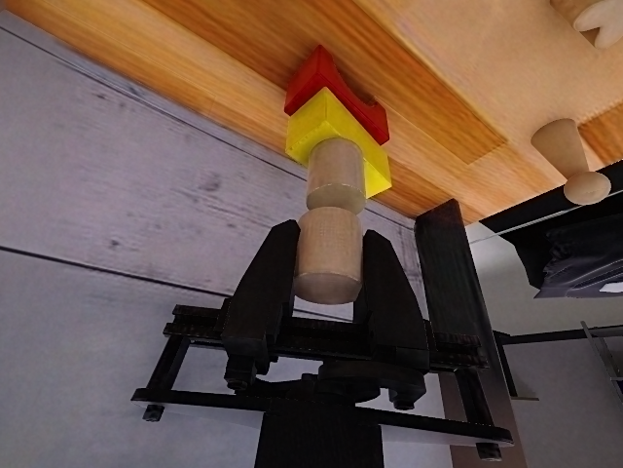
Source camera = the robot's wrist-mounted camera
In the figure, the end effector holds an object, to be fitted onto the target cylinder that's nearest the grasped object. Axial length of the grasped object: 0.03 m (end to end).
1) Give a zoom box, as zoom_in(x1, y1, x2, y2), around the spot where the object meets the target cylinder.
zoom_in(250, 150, 410, 310)
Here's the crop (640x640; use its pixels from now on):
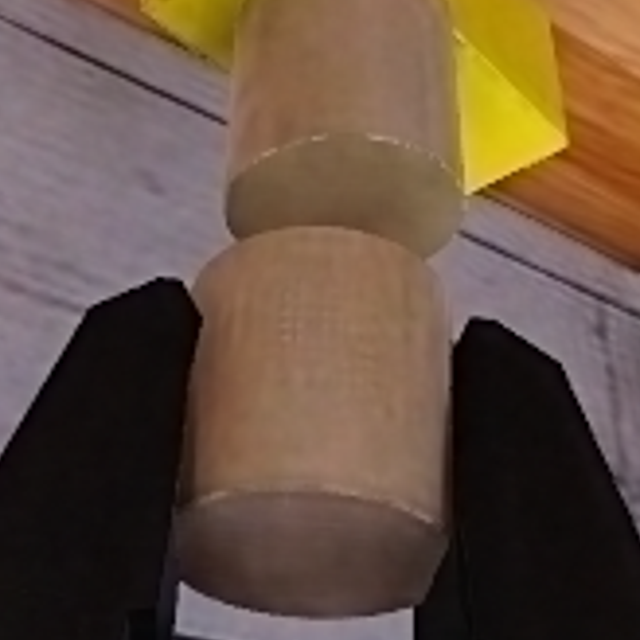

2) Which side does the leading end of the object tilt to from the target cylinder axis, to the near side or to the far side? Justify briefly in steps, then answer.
If it were straight, the object would be seen about 58° from end-on
It's seen about 52° from end-on
Its rear end leans 58 - 52 = 6° to the near side, so its leading end points to the far side
So: far side
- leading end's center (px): x=319, y=311
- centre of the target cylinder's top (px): x=343, y=216
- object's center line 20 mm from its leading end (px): x=310, y=469
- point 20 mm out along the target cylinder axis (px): x=343, y=366
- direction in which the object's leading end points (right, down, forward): [0.08, -0.80, 0.59]
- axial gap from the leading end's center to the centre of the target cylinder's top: 13.1 mm
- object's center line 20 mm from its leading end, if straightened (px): x=317, y=479
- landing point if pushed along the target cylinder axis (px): x=320, y=216
